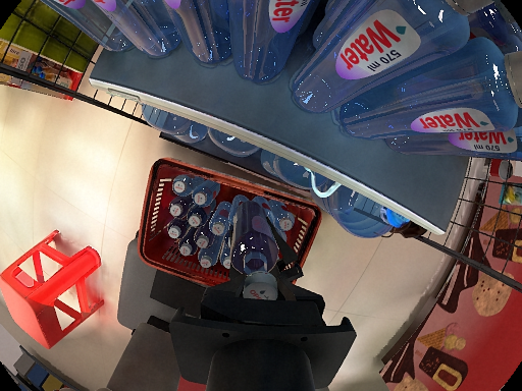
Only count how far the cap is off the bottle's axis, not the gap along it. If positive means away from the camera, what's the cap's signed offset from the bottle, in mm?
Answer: +3 mm
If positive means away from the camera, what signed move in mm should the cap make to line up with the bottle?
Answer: -3 mm
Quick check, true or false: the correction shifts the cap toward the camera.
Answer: True
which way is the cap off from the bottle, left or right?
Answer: right
